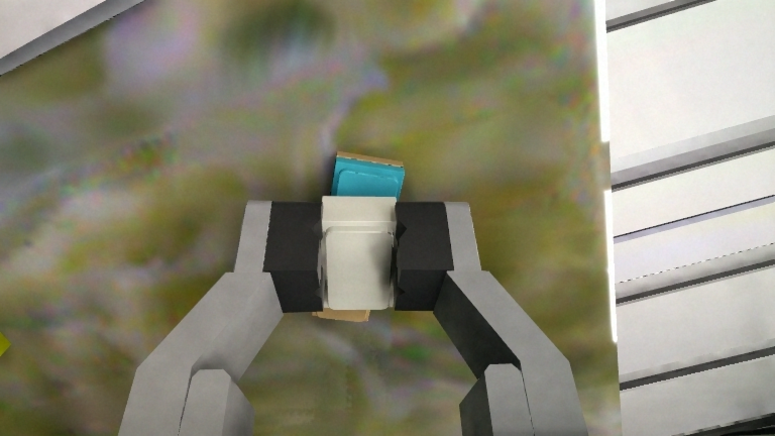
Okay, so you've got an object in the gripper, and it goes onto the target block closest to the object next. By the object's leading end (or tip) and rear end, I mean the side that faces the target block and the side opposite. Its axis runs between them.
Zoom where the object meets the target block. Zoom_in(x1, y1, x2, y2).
zoom_in(250, 110, 450, 310)
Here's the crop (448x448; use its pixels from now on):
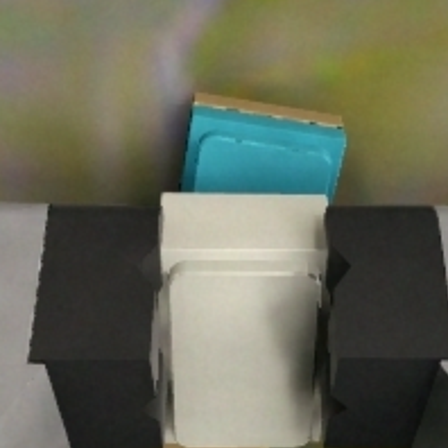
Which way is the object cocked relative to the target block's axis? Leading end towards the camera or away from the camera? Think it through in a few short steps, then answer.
If it were straight, the object would be seen about 32° from end-on
It's seen about 37° from end-on
Its rear end leans 37 - 32 = 5° away from the camera, so its leading end points towards the camera
=> Towards
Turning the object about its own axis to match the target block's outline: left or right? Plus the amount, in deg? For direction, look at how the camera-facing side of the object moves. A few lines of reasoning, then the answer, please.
Across its leading end, its midline runs from (165, 291) to (320, 292)
Matched to the target block, that would run from (166, 282) to (318, 301)
So it's rolled about 9° left
=> 9 degrees right
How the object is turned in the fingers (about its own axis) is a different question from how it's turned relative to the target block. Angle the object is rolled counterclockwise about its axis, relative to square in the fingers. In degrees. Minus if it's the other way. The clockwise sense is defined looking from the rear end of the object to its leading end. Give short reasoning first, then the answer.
Across its leading end, its midline runs from (165, 291) to (320, 292)
Square in the fingers, that would run from (165, 292) to (320, 292)
So it's rolled about 0°
=> 0
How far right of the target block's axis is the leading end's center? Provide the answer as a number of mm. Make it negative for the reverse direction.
-0.1
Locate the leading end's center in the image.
(243, 292)
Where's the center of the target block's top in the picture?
(243, 272)
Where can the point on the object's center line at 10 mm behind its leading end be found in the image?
(243, 356)
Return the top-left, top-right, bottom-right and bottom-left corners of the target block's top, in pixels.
(199, 133), (337, 155), (282, 393), (159, 378)
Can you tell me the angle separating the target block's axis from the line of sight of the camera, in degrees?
31
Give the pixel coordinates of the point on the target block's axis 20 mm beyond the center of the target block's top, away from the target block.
(245, 387)
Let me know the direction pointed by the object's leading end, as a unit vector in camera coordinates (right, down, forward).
[-0.05, -0.56, 0.82]
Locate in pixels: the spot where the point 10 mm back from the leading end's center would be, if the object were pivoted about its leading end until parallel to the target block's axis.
(243, 348)
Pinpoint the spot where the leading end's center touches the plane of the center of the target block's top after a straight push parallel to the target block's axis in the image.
(243, 273)
